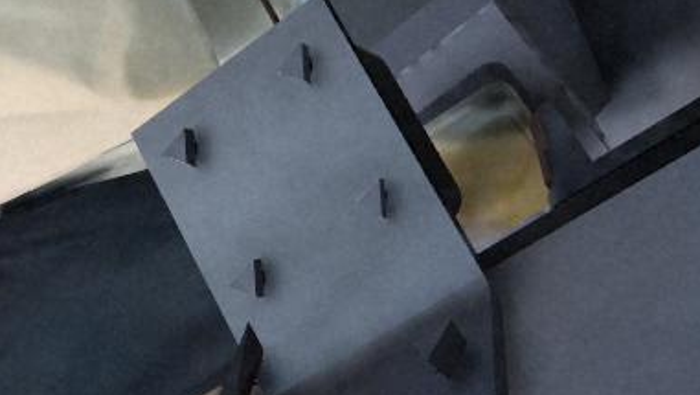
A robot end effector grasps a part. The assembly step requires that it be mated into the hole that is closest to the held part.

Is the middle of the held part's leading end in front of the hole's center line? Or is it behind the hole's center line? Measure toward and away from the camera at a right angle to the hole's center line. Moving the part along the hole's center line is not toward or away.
behind
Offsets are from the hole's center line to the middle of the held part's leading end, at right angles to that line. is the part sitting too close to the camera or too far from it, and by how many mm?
too far from the camera, 2.3 mm
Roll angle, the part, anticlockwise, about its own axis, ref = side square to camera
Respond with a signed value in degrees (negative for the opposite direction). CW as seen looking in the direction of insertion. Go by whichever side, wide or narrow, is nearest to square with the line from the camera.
19
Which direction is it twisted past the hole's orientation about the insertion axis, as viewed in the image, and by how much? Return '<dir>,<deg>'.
clockwise,4
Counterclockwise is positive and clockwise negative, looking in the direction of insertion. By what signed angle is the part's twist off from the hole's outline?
-4°
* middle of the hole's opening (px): [480, 142]
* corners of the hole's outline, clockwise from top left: [385, 137], [496, 53], [572, 147], [467, 219]
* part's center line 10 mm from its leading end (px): [487, 176]
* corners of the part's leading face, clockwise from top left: [390, 145], [502, 71], [569, 168], [463, 232]
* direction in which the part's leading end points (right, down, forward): [-0.06, -0.51, 0.86]
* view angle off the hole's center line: 32 degrees
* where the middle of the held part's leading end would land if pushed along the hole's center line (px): [479, 150]
